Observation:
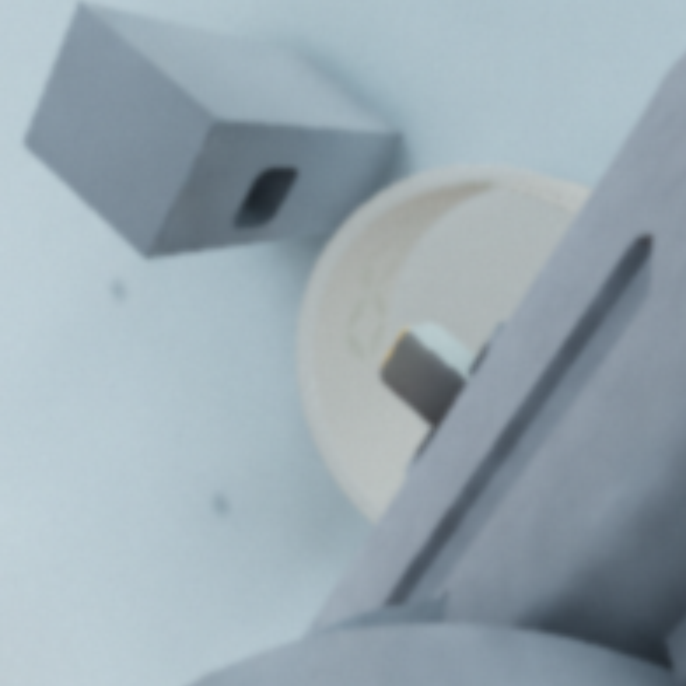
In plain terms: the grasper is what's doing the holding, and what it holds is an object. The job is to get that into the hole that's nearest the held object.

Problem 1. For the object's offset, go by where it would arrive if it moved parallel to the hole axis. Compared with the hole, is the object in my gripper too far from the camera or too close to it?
It's too far from the camera.
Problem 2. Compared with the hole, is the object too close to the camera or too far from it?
Too far
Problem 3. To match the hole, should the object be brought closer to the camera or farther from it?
Closer
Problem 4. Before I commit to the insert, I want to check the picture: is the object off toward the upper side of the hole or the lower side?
It's off toward the lower side in the picture.
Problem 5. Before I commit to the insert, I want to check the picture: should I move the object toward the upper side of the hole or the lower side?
Move it toward the upper side in the picture.
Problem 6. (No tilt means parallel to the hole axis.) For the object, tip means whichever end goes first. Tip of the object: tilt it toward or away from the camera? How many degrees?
Toward, 8°
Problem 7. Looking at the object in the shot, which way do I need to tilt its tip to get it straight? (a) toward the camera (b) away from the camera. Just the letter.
a
